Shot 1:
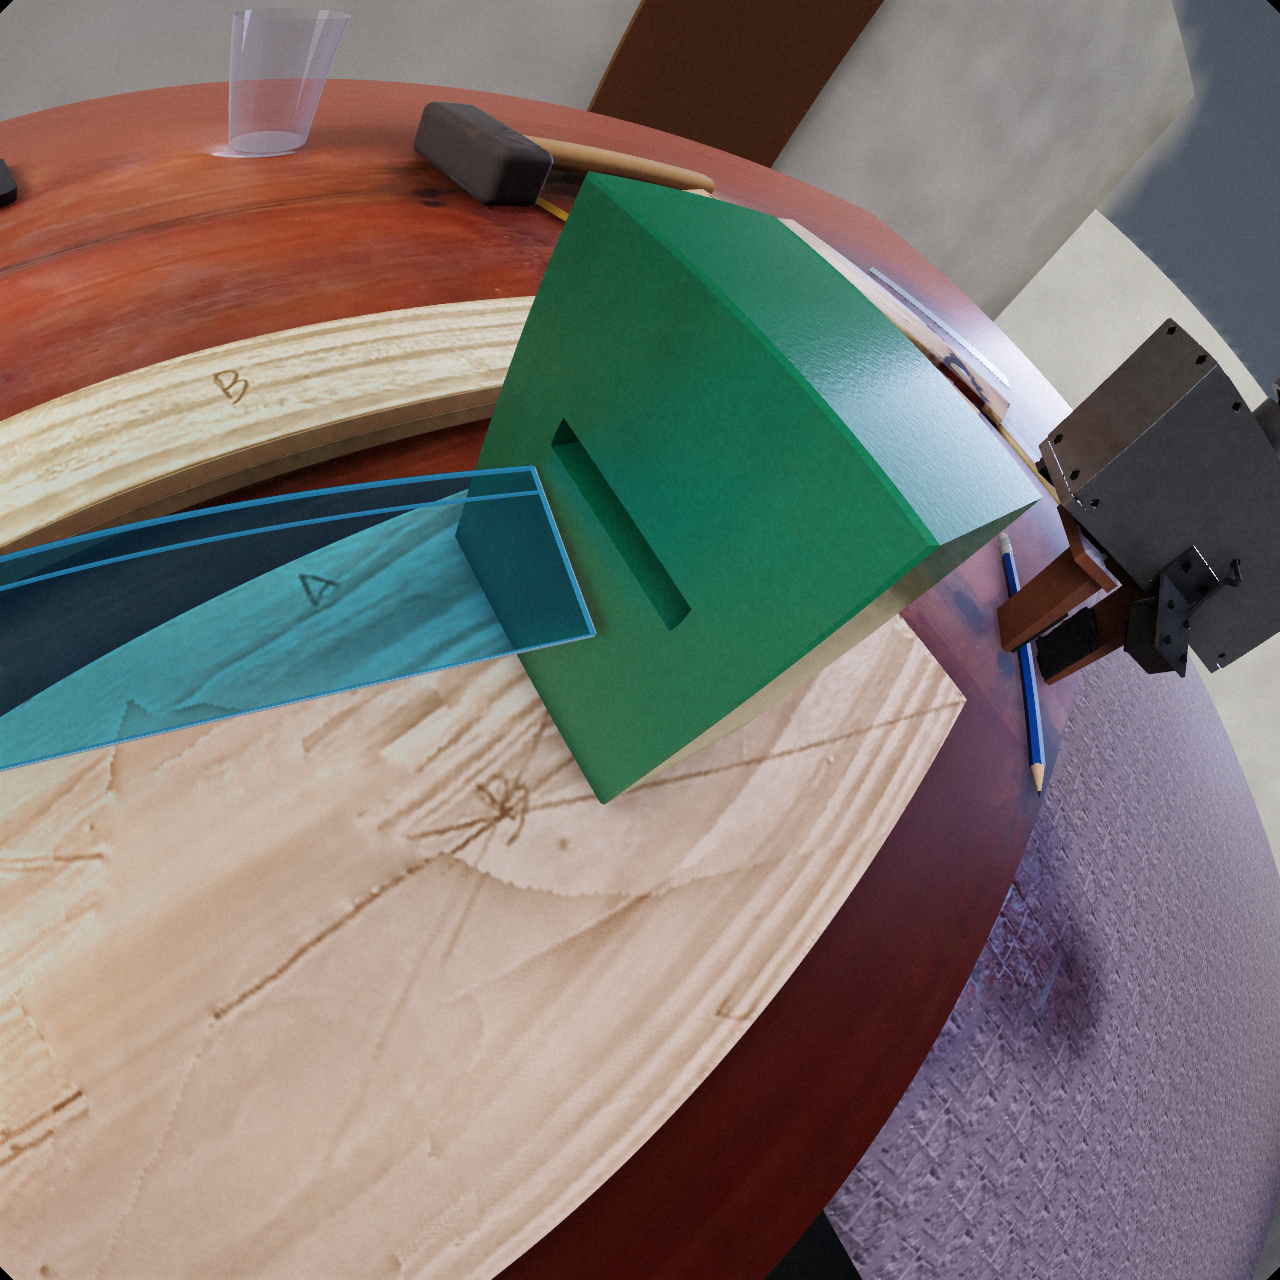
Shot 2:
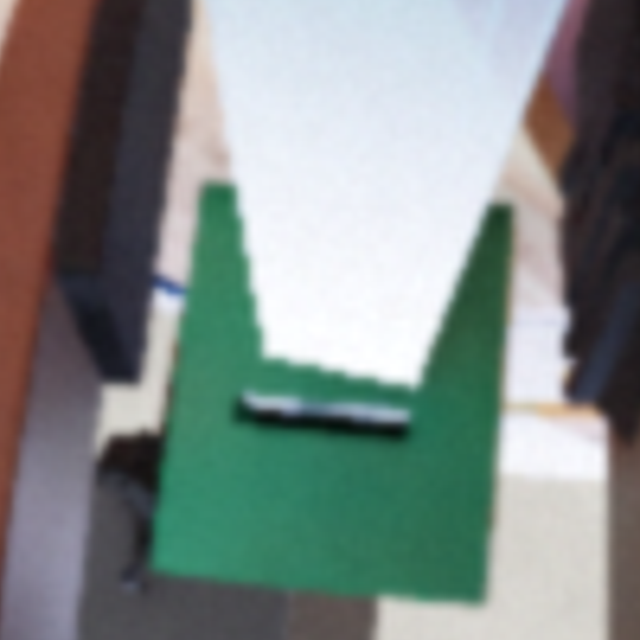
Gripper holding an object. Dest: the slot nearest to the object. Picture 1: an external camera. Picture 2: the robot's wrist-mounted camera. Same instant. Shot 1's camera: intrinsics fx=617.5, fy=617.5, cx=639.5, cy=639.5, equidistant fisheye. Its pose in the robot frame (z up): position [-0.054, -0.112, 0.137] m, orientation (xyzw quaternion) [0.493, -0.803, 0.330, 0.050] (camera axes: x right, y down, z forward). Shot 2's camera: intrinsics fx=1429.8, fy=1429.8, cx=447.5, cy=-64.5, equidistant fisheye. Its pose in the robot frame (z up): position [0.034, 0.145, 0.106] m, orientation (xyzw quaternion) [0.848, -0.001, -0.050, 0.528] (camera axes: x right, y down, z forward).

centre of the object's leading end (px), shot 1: (564, 545)
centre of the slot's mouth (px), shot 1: (613, 518)
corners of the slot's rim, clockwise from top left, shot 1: (562, 416), (692, 610), (670, 633), (550, 444)
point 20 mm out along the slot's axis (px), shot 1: (498, 546)
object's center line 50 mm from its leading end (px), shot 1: (254, 597)
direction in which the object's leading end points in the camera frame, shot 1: [0.84, -0.19, 0.51]
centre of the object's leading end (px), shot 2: (341, 368)
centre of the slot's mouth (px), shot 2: (320, 417)
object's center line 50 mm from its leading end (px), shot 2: (345, 321)
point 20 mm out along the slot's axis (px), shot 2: (306, 405)
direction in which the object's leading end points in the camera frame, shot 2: [-0.09, 0.46, 0.88]
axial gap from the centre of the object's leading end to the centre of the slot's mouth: 3 mm
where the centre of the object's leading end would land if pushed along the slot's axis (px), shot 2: (342, 370)
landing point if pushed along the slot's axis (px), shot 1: (577, 541)

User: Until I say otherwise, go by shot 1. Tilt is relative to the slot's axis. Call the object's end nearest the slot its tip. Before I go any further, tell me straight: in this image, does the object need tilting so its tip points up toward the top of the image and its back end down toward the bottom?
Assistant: Yes

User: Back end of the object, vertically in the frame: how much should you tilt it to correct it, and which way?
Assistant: 6°, down

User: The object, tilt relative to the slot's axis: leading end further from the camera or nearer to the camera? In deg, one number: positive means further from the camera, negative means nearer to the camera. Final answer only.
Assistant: -6

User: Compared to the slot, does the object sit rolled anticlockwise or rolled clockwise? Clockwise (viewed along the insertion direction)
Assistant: clockwise

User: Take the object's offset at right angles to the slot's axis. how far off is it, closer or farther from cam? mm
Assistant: farther, 11 mm

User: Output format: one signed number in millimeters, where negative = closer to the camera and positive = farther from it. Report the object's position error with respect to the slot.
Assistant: 11
